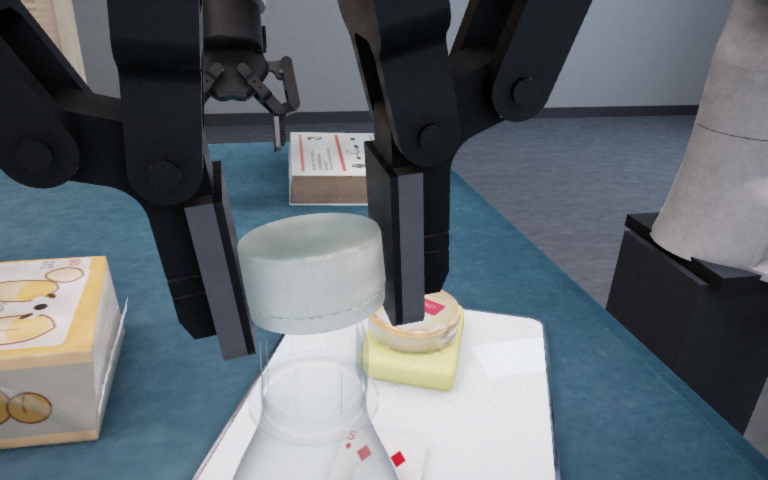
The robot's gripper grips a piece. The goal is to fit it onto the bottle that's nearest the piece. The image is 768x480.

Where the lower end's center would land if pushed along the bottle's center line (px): (318, 329)
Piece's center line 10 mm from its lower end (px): (312, 261)
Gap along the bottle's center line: 7.4 mm
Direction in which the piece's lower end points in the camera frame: [0.09, 0.94, 0.33]
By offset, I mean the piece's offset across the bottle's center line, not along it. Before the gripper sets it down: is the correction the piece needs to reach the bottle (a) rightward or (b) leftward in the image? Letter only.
b
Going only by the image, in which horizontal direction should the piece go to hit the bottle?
Leftward
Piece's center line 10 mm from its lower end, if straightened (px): (317, 263)
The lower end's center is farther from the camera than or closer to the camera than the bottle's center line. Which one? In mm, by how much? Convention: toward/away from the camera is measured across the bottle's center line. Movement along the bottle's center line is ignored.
2.5 mm farther
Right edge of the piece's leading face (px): (385, 293)
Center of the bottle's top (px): (313, 335)
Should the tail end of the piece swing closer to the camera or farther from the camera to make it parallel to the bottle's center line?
Closer
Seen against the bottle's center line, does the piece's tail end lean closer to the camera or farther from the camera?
Farther
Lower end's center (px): (318, 302)
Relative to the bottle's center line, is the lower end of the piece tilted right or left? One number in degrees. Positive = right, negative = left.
6
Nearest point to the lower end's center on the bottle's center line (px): (313, 308)
